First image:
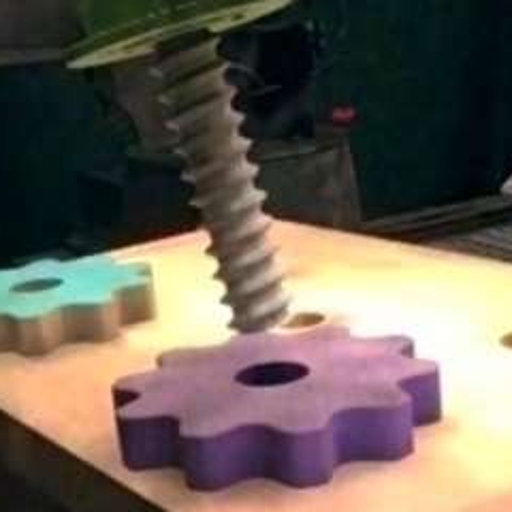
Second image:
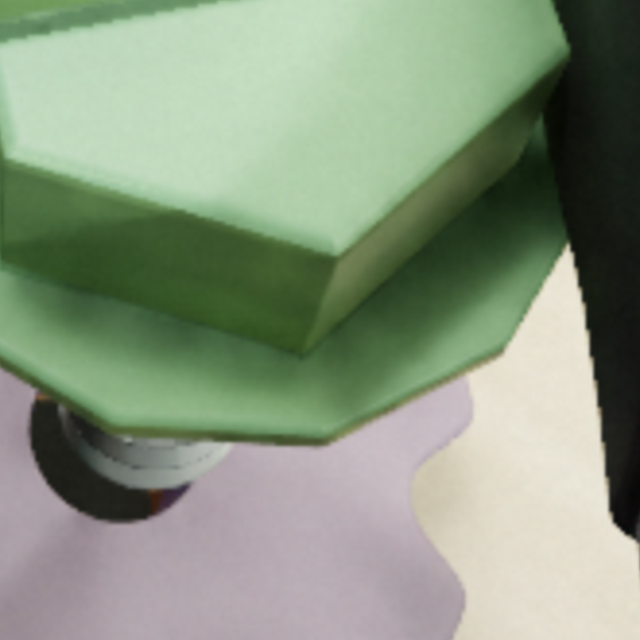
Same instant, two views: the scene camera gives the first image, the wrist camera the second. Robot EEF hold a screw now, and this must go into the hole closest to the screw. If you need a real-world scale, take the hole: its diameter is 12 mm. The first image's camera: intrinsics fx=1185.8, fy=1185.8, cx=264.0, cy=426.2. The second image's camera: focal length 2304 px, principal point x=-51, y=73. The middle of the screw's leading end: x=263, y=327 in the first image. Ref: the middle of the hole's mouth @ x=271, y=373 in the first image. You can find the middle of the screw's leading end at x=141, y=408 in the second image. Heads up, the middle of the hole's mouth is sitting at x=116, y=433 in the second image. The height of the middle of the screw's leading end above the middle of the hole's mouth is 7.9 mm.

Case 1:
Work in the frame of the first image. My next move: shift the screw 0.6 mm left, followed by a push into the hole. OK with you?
No. That move goes the wrong way. Swing the screw's tail end 10.0° right and 6.8° toward the camera, pivoting on its leading end. Shift the screw 0.6 mm right. Then slide it straight in.
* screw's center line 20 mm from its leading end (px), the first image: x=227, y=203
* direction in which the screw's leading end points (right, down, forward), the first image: [0.28, 0.93, 0.24]
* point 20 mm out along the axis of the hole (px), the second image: x=203, y=345
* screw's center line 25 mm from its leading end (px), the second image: x=172, y=258
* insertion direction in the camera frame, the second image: [-0.20, 0.40, 0.89]
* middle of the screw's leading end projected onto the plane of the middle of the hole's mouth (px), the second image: x=110, y=439
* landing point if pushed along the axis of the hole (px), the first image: x=268, y=374
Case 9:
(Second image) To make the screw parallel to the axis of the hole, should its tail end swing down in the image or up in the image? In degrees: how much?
down, 3.0°
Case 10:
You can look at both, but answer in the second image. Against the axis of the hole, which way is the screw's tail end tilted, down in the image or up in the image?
up
